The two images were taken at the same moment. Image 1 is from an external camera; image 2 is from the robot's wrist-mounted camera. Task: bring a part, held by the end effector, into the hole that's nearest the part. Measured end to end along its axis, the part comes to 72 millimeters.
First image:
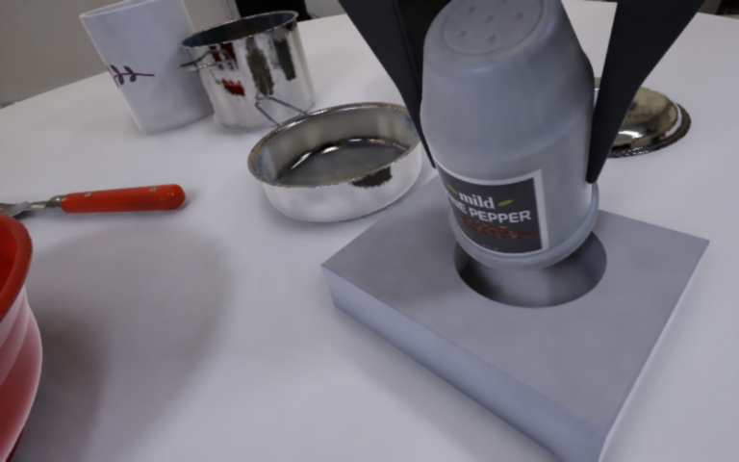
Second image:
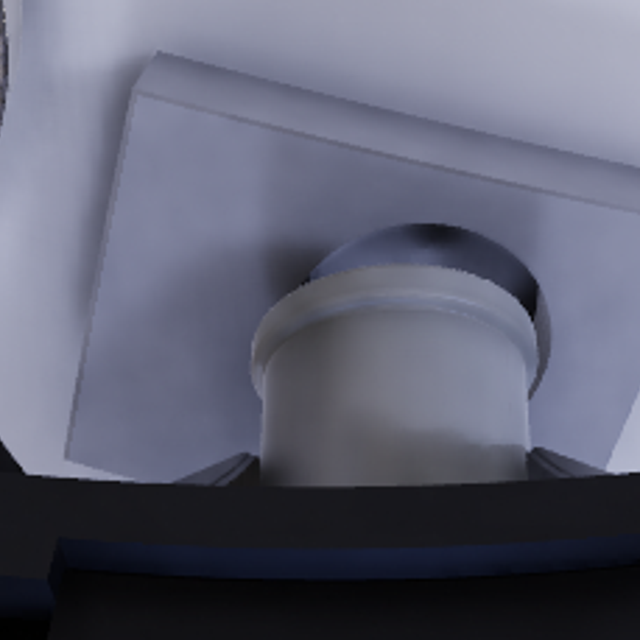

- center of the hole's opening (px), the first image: (526, 252)
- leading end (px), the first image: (519, 207)
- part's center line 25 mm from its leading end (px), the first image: (513, 163)
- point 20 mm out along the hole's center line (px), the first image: (529, 202)
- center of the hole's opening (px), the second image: (417, 348)
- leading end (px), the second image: (393, 348)
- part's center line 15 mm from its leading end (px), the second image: (396, 428)
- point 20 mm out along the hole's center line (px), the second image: (422, 412)
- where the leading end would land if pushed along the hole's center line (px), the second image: (392, 311)
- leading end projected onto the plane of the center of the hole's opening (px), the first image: (518, 235)
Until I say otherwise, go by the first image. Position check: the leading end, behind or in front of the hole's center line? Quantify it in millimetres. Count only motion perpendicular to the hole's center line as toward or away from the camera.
8.3 mm behind
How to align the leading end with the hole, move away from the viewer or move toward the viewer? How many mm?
8.3 mm toward
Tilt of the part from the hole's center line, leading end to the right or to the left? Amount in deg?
5 degrees right
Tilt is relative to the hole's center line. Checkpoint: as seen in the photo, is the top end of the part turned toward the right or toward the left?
left
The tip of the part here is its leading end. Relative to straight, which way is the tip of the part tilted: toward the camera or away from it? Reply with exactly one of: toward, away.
away
